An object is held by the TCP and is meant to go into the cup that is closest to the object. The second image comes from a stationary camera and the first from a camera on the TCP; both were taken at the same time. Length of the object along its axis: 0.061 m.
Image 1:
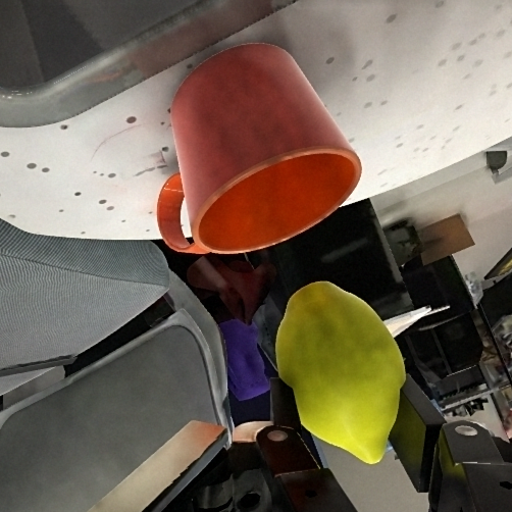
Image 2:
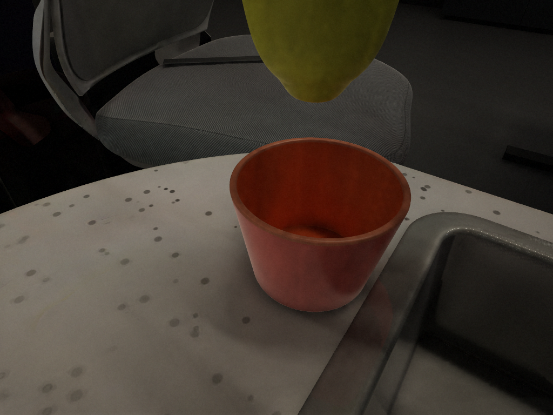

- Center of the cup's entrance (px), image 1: [277, 209]
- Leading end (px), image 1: [308, 285]
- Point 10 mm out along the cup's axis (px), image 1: [288, 237]
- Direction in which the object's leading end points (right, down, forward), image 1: [-0.34, -0.94, 0.04]
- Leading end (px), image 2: [315, 98]
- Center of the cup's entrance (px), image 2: [319, 179]
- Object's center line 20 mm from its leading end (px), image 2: [317, 19]
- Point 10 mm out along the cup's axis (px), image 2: [321, 152]
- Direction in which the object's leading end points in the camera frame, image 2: [0.03, 0.80, 0.59]
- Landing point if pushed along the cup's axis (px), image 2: [308, 176]
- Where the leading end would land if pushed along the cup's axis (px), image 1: [279, 213]
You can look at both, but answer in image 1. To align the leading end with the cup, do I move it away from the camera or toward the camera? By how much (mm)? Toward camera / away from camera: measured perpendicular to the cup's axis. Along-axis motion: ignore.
Toward, 4 mm
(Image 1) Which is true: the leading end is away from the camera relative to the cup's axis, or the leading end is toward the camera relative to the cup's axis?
Away
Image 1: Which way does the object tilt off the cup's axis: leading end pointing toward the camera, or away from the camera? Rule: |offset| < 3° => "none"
Toward
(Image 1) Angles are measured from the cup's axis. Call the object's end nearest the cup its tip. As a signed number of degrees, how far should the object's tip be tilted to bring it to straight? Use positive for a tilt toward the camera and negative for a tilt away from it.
-4°
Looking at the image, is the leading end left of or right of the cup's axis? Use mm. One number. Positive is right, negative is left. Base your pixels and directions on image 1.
0
